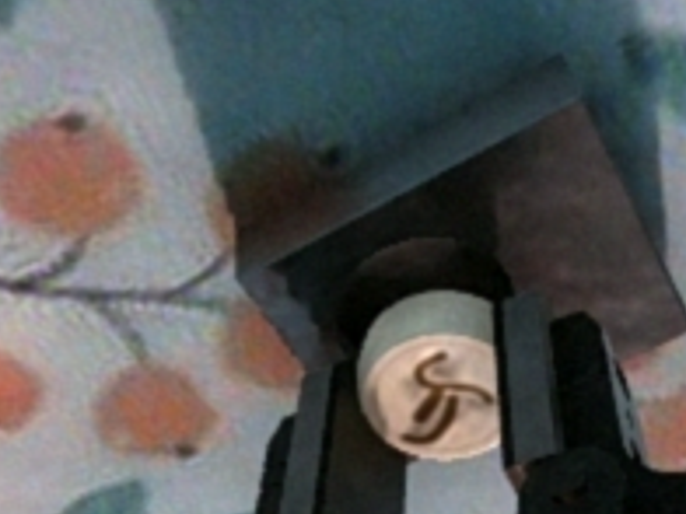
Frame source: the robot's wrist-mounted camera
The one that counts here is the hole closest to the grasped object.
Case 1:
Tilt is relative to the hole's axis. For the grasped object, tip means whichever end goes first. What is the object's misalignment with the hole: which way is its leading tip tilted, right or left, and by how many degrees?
Right, 8 degrees
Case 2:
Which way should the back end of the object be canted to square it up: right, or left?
It should be canted right.
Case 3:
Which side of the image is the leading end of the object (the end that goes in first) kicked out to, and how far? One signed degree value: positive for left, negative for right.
-8°
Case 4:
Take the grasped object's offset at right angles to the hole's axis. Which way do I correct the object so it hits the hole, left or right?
left
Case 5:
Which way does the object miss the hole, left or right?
right
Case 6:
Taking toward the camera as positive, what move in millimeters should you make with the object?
4.9 mm
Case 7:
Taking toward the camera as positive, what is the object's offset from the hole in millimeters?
-4.9 mm
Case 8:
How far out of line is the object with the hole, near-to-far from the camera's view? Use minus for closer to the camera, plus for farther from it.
+4.9 mm
